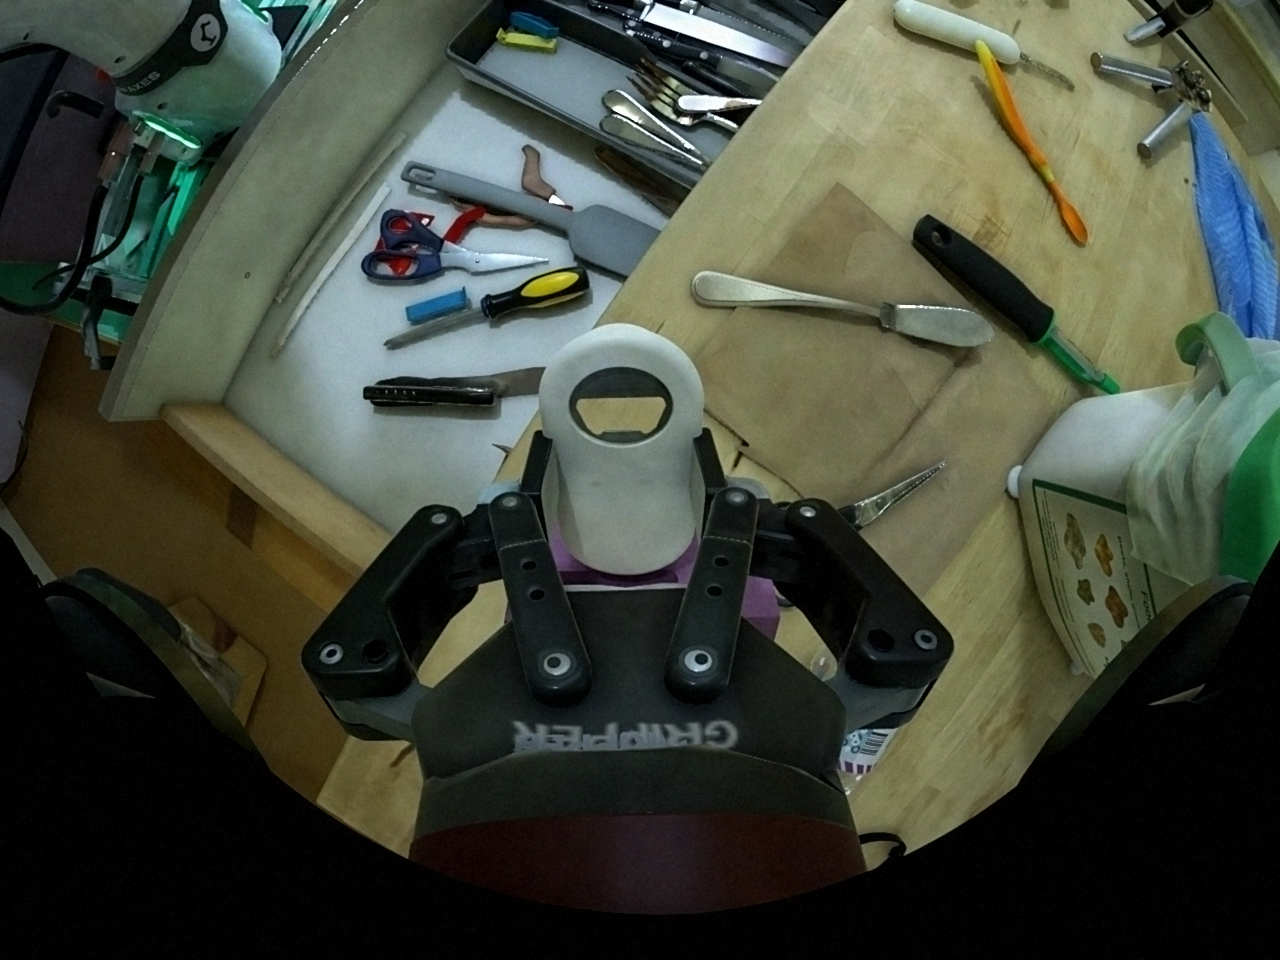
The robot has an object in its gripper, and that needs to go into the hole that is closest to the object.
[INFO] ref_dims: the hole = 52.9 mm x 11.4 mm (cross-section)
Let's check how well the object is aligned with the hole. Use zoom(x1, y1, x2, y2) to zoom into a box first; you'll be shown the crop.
zoom(460, 230, 910, 680)
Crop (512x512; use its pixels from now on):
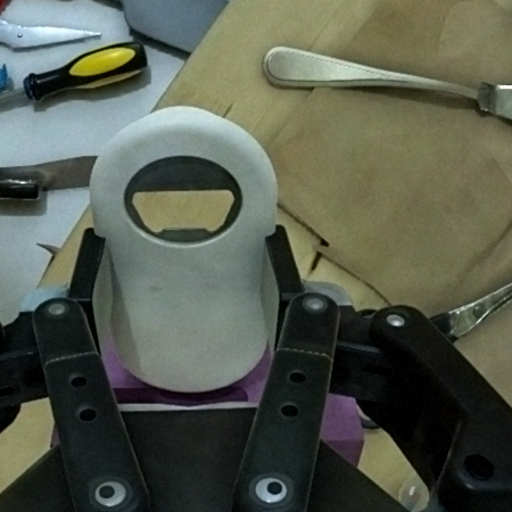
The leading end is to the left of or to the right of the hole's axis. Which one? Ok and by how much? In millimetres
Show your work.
Leading end at [191, 387], hole at [171, 399]
Gap along the axis ≈ 0.4 mm
Pushed straight in, it lands at [191, 388]
Its miss has a component of 20.8 px to the right
Scale that way ≈ 2.87 px/mm
Offset = 20.8 / 2.87 = 7.2 mm
=> right, 7.2 mm
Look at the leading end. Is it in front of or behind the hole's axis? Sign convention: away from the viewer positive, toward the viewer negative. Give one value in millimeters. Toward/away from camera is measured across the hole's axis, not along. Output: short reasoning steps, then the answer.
Leading end at [191, 387], hole at [171, 399]
Gap along the axis ≈ 0.4 mm
Pushed straight in, it lands at [191, 388]
Its miss has a component of 10.2 px away from the viewer
Scale that way ≈ 2.13 px/mm
Offset = 10.2 / 2.13 = 4.8 mm
=> 4.8
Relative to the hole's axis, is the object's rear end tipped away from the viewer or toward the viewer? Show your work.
If it were straight, the object would be seen about 42° from end-on
It's seen about 39° from end-on
Its rear end leans 42 - 39 = 3° toward the viewer, so its leading end points away from the viewer
=> toward
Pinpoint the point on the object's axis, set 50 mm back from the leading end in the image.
[186, 280]
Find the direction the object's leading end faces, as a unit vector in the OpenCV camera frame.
[0.02, 0.74, 0.67]
